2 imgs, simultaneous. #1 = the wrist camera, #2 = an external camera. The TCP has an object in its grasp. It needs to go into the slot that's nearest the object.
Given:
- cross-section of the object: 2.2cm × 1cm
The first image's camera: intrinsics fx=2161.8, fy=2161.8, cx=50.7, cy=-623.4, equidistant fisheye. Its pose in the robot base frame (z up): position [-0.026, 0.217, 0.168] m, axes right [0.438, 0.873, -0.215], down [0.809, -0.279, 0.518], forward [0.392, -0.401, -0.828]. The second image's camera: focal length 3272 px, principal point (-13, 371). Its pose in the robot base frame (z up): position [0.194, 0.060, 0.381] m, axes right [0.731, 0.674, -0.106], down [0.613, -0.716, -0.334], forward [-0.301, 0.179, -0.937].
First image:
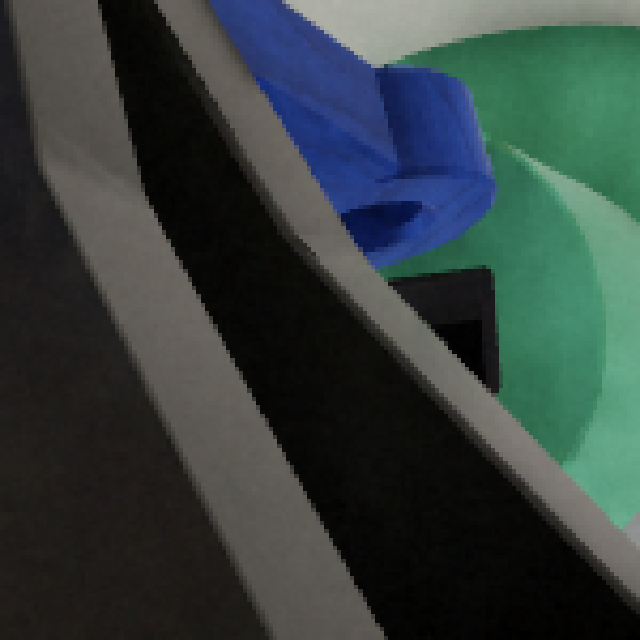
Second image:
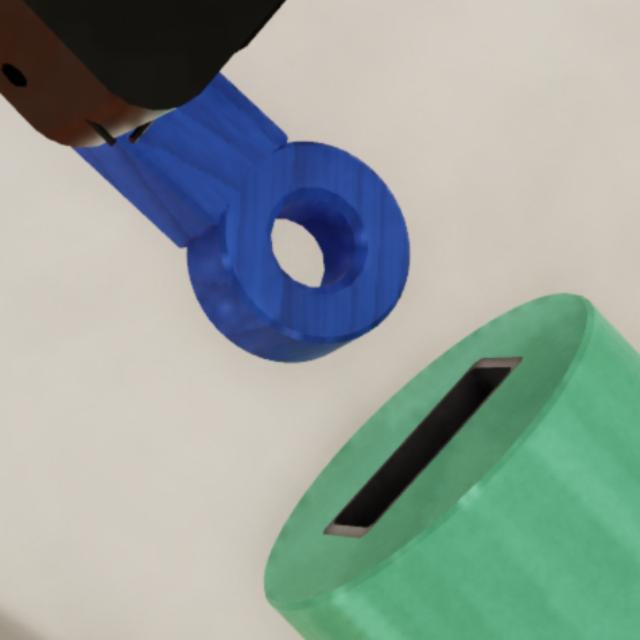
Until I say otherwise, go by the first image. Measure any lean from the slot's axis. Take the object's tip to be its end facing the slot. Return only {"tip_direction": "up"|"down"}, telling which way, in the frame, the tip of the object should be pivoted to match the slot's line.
{"tip_direction": "up"}
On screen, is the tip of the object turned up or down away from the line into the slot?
down
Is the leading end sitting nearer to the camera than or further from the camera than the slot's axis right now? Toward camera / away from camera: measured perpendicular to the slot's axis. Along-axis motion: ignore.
nearer
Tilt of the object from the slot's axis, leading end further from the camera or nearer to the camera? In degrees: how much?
4° nearer
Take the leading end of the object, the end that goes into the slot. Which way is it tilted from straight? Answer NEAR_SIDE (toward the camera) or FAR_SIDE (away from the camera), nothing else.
NEAR_SIDE
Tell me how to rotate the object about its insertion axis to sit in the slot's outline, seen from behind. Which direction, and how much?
Clockwise, 12 degrees
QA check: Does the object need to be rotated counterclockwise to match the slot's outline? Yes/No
No
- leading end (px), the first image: (405, 205)
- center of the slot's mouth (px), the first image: (363, 347)
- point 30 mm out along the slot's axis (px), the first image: (225, 313)
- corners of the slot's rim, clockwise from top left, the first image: (247, 304), (477, 273), (486, 389), (252, 415)
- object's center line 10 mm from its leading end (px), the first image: (360, 178)
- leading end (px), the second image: (372, 322)
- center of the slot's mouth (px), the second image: (421, 446)
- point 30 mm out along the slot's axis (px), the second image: (223, 241)
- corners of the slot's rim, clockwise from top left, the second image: (472, 367), (514, 366), (369, 528), (331, 524)
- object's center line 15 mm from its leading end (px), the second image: (270, 226)
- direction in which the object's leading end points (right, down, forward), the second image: [0.73, 0.67, 0.09]
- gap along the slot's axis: 10 mm
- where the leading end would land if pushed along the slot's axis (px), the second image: (435, 387)
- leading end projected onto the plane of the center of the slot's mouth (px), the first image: (443, 220)
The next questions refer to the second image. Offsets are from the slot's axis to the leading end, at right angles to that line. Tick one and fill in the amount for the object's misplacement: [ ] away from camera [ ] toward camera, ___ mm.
Away from camera, 13 mm
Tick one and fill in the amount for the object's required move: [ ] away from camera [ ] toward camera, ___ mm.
Toward camera, 13 mm
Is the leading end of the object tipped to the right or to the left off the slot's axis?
right
